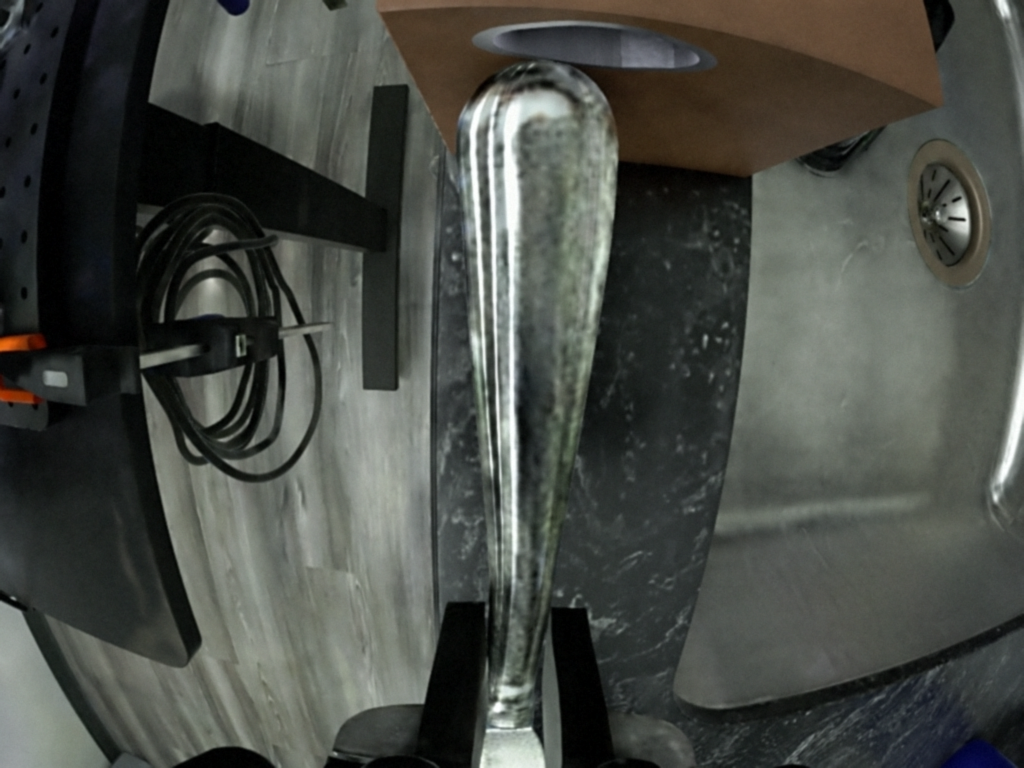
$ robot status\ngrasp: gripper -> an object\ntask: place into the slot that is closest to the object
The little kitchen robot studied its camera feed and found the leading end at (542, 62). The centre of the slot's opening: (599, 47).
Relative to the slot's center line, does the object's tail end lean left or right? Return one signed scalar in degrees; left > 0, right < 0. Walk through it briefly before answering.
Leading end at (542, 62)
50 mm back along its center line: (528, 407)
If it were straight, that would be at (533, 414)
The difference has a component of 6.5 px left
At about 6.98 px/mm, that's 6.5 / 6.98 = 0.9 mm
Its tail end leans asin(0.9 / 50) = 1° that way, so its leading end points right
Answer: 1
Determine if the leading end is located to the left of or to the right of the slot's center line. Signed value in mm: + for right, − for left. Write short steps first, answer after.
Leading end at (542, 62), slot at (599, 47)
Gap along the axis ≈ 0.7 mm
Pushed straight in, it lands at (543, 58)
Its miss has a component of 56.1 px left
Scale that way ≈ 7.4 px/mm
Offset = 56.1 / 7.4 = 7.6 mm
Answer: -7.6
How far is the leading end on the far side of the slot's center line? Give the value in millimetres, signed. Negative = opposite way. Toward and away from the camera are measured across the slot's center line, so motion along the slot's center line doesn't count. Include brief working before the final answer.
Leading end at (542, 62), slot at (599, 47)
Gap along the axis ≈ 0.7 mm
Pushed straight in, it lands at (543, 58)
Its miss has a component of 12.4 px to the far side
Scale that way ≈ 3.1 px/mm
Offset = 12.4 / 3.1 = 4.0 mm
Answer: 4.0
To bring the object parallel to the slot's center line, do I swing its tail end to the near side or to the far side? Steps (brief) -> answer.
Leading end at (542, 62)
50 mm back along its center line: (528, 407)
If it were straight, that would be at (533, 414)
The difference has a component of 6.0 px to the far side
At about 1.89 px/mm, that's 6.0 / 1.89 = 3.2 mm
Its tail end leans asin(3.2 / 50) = 4° that way, so its leading end points to the near side
Answer: Near side
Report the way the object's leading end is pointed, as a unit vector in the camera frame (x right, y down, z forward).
[0.04, -0.96, -0.27]
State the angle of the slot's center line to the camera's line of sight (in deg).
62
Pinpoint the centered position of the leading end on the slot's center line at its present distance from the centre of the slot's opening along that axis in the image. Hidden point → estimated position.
(599, 51)
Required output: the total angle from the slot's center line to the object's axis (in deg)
4
